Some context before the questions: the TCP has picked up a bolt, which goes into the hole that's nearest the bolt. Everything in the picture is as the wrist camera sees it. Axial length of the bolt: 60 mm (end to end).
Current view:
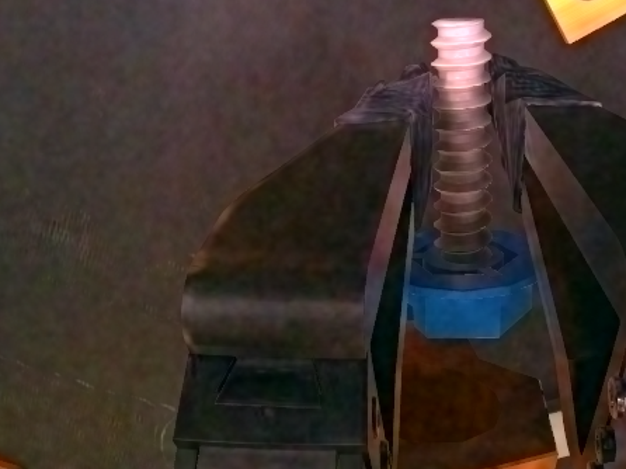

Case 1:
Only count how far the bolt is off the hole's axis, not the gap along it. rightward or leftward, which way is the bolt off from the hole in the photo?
rightward

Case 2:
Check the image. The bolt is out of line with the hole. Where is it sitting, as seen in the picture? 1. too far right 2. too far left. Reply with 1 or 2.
1

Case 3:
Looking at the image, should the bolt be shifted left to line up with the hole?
Yes

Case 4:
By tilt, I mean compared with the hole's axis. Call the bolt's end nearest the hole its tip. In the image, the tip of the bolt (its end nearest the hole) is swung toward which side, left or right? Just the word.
right

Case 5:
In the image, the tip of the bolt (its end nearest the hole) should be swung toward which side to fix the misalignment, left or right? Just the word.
left

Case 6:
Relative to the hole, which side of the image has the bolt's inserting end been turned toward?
Right

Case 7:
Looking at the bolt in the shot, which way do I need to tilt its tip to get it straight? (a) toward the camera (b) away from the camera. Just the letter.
a

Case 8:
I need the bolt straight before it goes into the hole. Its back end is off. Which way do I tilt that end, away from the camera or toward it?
Away from the camera.

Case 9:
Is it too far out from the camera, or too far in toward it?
Too far out from the camera, 2 mm.

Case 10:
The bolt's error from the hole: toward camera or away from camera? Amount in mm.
Away from camera, 2 mm.
